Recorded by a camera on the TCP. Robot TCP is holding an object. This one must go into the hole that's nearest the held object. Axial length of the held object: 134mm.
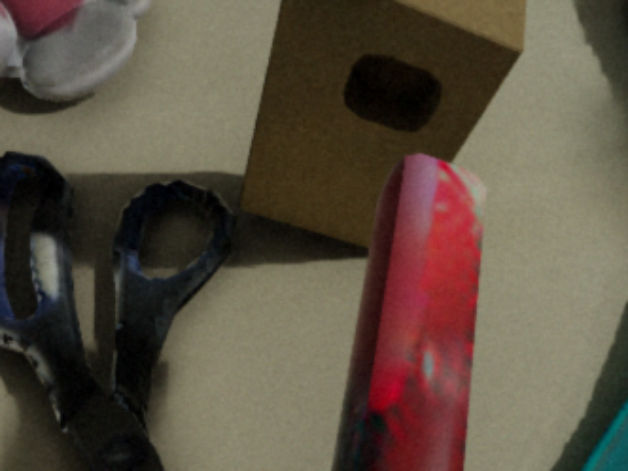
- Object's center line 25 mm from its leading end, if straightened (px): [423, 276]
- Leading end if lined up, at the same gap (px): [376, 190]
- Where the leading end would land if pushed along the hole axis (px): [446, 83]
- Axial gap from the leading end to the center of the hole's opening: 29.8 mm
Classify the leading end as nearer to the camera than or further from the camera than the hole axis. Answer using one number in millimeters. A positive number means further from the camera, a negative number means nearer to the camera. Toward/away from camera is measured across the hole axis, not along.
-6.4
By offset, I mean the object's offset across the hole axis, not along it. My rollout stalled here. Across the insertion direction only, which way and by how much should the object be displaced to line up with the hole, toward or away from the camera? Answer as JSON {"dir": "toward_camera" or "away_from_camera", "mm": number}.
{"dir": "away_from_camera", "mm": 6.4}
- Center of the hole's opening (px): [392, 95]
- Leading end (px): [434, 180]
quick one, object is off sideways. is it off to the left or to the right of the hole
to the right
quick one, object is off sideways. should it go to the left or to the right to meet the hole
to the left
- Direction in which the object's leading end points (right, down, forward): [0.11, -0.89, 0.44]
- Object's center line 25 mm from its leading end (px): [422, 275]
